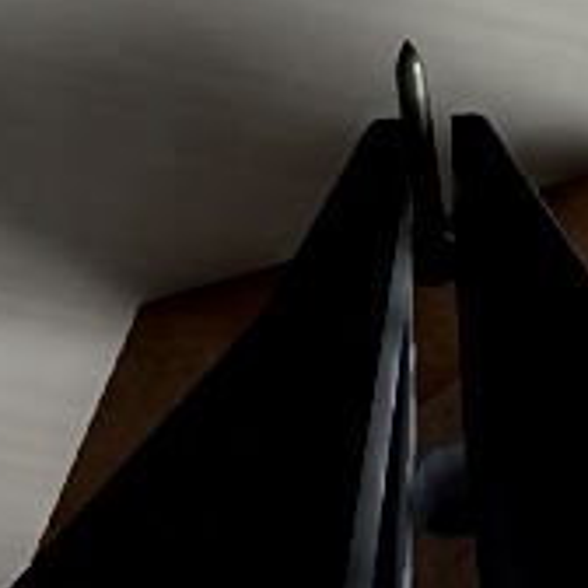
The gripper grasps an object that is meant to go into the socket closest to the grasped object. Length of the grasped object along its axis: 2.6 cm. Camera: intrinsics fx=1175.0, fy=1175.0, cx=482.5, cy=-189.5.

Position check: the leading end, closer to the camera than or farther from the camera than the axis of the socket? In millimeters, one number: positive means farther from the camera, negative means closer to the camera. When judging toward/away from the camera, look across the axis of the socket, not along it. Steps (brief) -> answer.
Leading end at [434, 262], socket at [452, 490]
Gap along the axis ≈ 32.2 mm
Pushed straight in, it lands at [459, 408]
Its miss has a component of 77.7 px farther from the camera
Scale that way ≈ 9.61 px/mm
Offset = 77.7 / 9.61 = 8.1 mm
=> 8.1
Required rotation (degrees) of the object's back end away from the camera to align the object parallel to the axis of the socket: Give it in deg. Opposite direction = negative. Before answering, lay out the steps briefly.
If it were straight, the object would be seen about 29° from end-on
It's seen about 45° from end-on
Its back end leans 45 - 29 = 16° farther from the camera, so its leading end points closer to the camera
=> -16
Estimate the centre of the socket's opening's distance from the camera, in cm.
14.5 cm
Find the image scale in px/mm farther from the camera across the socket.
10.1
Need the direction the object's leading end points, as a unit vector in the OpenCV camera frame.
[0.08, 0.91, 0.41]
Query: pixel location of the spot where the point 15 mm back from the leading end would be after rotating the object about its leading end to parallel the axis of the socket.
[419, 173]
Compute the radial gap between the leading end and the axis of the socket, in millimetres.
8.4
